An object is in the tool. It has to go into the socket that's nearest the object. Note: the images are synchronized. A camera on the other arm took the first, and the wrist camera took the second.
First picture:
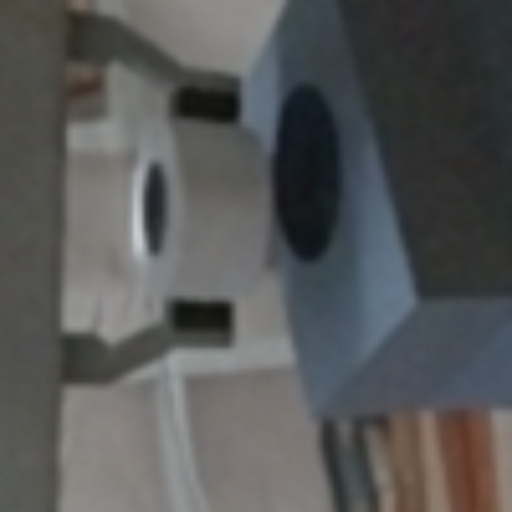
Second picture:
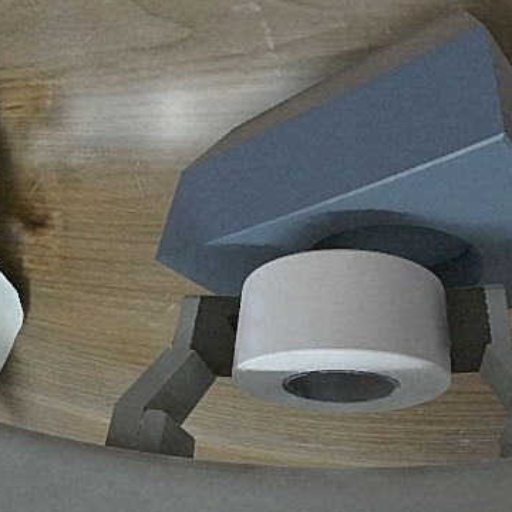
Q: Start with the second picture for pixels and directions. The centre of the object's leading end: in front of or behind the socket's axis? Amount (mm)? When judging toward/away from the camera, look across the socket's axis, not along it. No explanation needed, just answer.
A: in front, 11.5 mm
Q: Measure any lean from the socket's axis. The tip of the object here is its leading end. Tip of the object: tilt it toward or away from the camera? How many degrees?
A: Toward, 2°
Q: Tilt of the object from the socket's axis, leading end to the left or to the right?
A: left
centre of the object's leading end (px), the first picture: [242, 213]
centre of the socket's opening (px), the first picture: [305, 174]
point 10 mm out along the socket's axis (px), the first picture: [271, 172]
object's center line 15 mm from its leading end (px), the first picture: [190, 210]
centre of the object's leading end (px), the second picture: [343, 299]
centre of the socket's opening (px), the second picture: [393, 272]
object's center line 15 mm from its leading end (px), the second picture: [342, 351]
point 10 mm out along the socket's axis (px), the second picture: [392, 303]
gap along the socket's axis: 14.7 mm
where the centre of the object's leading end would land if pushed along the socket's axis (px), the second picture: [347, 251]
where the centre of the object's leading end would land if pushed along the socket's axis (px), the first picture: [290, 214]
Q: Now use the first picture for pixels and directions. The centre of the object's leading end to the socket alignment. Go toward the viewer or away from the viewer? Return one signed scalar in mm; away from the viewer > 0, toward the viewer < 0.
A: -12.6
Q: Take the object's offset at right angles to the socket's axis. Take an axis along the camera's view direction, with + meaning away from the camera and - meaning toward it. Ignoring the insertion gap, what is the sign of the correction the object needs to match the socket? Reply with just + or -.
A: -
